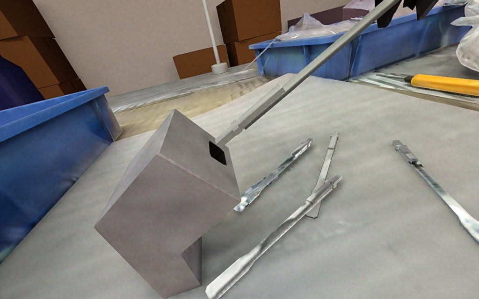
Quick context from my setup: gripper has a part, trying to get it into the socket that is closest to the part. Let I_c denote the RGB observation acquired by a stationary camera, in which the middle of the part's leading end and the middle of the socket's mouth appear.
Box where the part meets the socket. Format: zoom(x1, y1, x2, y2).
zoom(180, 80, 290, 190)
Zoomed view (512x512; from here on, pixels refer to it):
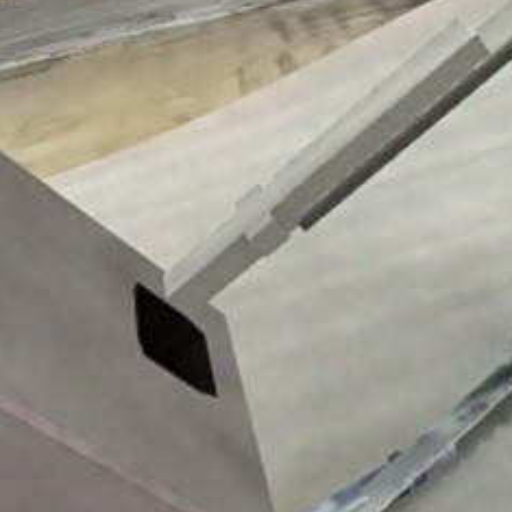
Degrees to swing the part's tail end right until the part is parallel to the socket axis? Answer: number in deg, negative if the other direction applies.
-5
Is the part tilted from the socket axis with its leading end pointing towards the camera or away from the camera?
Towards
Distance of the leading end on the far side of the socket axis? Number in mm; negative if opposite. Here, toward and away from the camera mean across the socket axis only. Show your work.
Leading end at (175, 296), socket at (174, 339)
Gap along the axis ≈ 5.6 mm
Pushed straight in, it lands at (132, 341)
Its miss has a component of 30.0 px towards the camera
Scale that way ≈ 4.21 px/mm
Offset = 30.0 / 4.21 = 7.1 mm
So: -7.1
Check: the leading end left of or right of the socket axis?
Left
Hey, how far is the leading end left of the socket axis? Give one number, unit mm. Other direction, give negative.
2.5
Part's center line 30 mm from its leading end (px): (465, 50)
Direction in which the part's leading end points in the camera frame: [-0.76, 0.62, 0.22]
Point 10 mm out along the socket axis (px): (247, 265)
